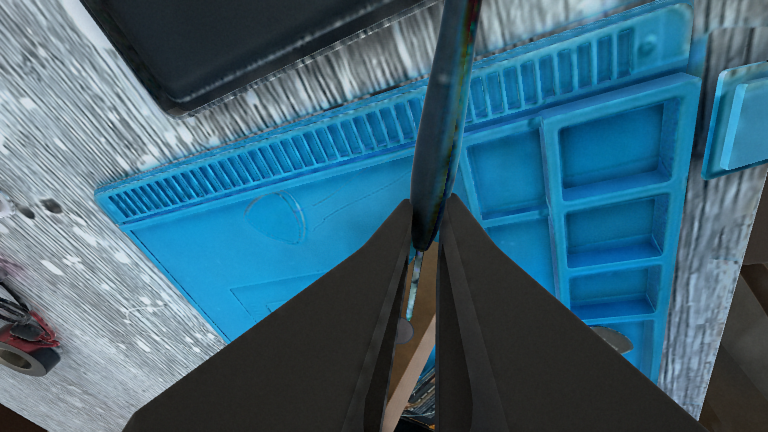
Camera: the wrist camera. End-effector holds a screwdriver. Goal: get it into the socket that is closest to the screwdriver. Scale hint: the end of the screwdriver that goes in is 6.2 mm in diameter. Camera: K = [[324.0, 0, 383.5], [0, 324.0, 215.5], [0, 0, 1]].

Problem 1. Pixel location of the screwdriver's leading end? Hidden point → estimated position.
x=408, y=320

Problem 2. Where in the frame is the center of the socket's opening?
x=397, y=329

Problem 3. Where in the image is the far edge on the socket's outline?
x=400, y=317

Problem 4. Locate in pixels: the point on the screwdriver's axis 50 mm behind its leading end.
x=429, y=200

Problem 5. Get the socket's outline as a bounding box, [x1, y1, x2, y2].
[382, 317, 412, 343]

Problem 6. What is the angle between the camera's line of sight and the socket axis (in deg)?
37°

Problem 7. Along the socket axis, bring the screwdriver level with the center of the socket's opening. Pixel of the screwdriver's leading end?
x=403, y=346

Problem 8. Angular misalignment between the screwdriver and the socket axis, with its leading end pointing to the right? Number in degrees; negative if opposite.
1

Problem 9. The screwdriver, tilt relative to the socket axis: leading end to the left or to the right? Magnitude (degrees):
right, 1°

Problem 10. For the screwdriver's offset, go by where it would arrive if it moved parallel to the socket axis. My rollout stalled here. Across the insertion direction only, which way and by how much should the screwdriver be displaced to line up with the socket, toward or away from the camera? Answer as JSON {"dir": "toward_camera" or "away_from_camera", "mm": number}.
{"dir": "away_from_camera", "mm": 7}

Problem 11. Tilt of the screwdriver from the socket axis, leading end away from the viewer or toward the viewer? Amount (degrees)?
toward, 1°

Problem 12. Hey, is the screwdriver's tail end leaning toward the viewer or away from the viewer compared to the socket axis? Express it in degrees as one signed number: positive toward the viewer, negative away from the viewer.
-1
